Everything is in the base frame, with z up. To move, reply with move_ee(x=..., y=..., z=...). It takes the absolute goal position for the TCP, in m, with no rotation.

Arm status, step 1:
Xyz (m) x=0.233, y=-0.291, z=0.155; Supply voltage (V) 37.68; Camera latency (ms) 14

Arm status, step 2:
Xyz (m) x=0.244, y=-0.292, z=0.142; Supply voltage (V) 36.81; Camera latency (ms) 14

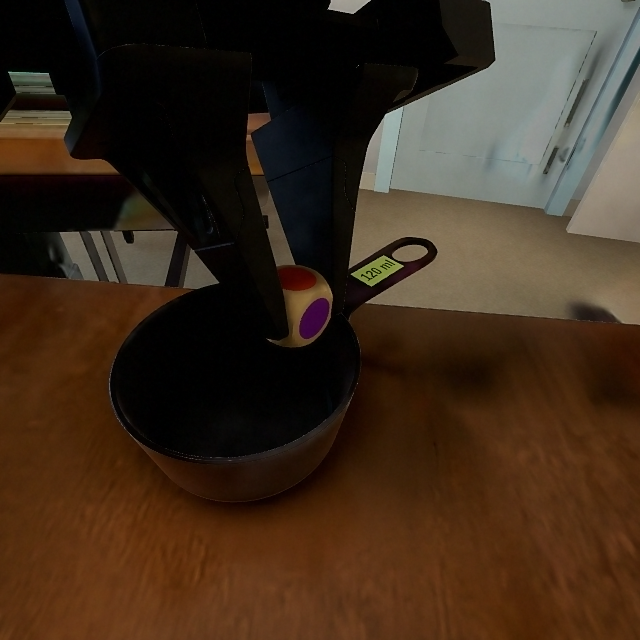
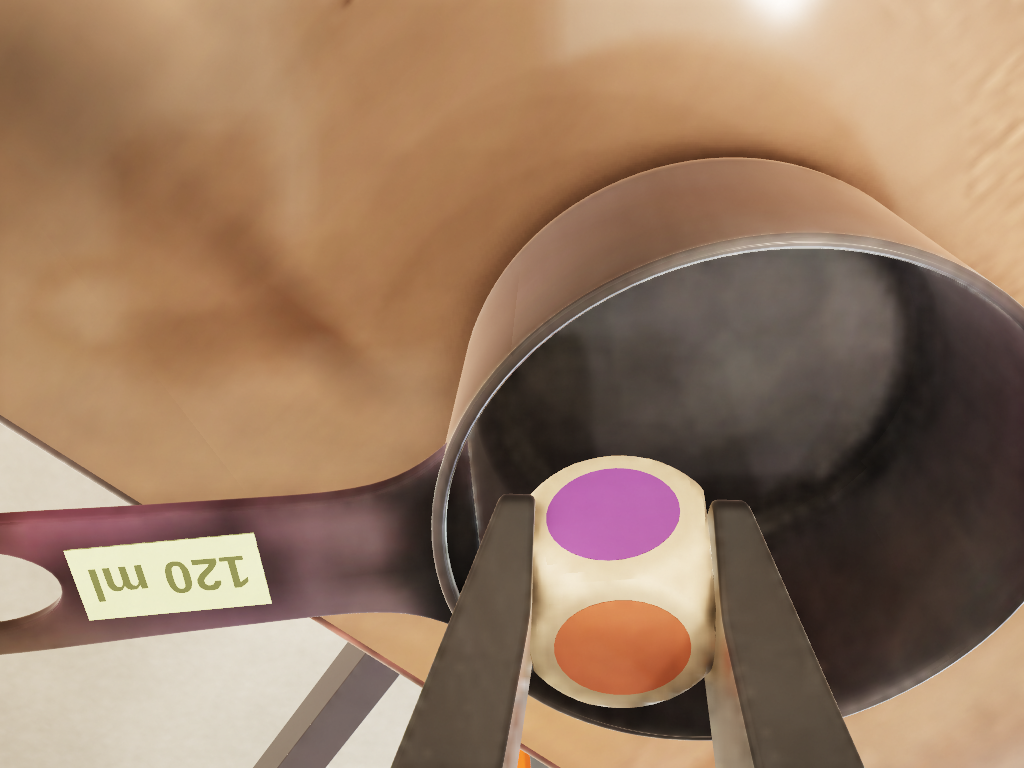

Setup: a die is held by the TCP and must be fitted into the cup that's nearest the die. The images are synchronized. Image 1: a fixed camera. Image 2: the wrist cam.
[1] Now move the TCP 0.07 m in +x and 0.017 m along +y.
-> move_ee(x=0.314, y=-0.275, z=0.142)
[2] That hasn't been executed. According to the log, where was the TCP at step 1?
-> x=0.233, y=-0.291, z=0.155
